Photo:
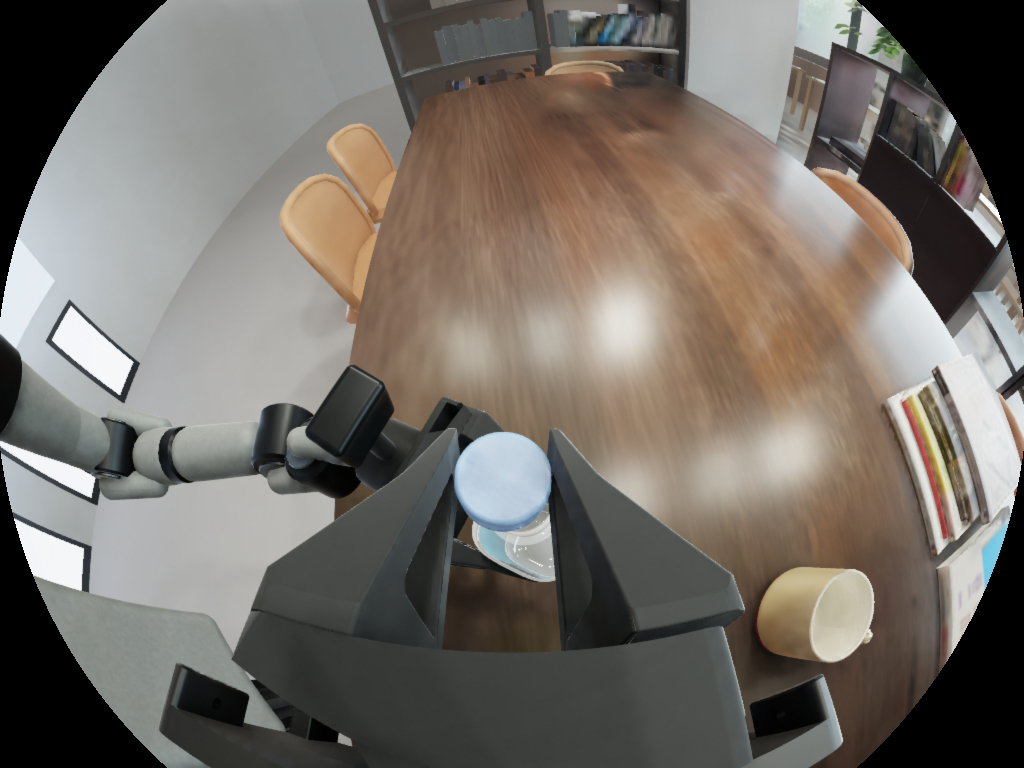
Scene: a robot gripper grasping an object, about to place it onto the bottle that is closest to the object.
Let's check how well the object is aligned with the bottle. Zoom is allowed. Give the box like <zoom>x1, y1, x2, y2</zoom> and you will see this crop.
<zoom>420, 400, 560, 540</zoom>
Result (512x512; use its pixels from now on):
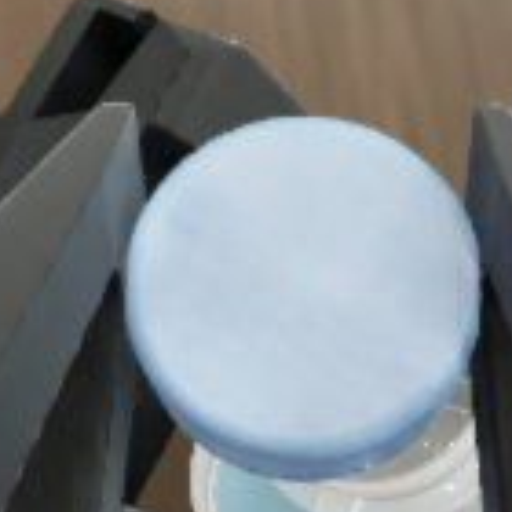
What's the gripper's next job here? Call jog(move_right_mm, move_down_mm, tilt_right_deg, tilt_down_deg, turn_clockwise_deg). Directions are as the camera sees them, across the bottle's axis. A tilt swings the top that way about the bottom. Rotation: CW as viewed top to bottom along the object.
jog(4.1, 1.6, -9, 0, 0)
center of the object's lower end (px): x=305, y=323
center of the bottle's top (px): x=363, y=360
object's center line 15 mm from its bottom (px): x=303, y=280
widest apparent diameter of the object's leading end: 325 px
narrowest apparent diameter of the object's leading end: 310 px
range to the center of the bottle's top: 13.3 cm
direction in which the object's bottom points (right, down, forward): [-0.01, 0.51, 0.86]
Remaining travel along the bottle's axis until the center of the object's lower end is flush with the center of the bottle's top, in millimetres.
Unclear from nearly end-on: roughly 0 to 12 mm. A look from the side would settle it.
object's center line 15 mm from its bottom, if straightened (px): x=274, y=281
